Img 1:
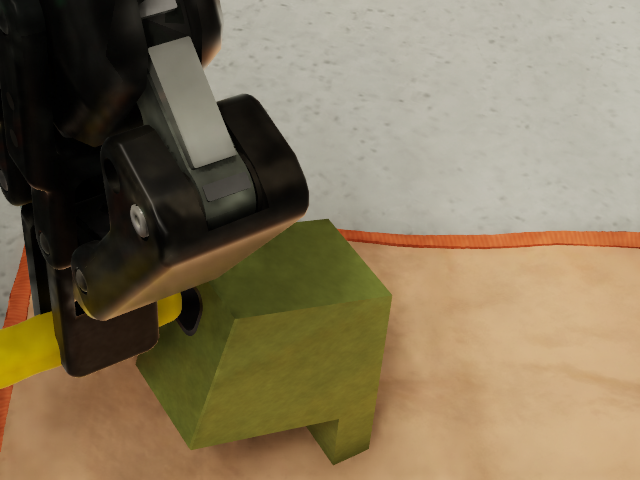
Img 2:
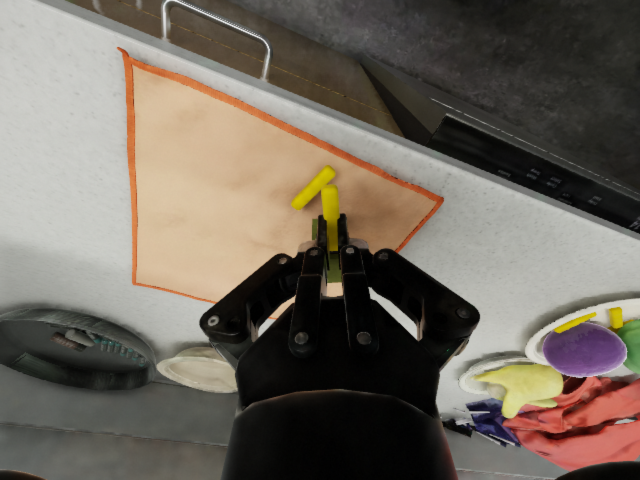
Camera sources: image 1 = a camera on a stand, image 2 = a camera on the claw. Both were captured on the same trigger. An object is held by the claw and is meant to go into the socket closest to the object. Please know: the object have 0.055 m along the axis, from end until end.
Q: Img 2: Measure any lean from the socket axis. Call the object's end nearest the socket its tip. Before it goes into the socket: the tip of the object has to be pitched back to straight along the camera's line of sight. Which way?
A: Away from the lens

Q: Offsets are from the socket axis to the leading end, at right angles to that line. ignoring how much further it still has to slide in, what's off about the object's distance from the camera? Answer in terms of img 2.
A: it's too close

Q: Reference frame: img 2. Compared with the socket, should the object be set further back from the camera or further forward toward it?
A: Further back

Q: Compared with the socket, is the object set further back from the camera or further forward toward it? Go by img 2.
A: Further forward
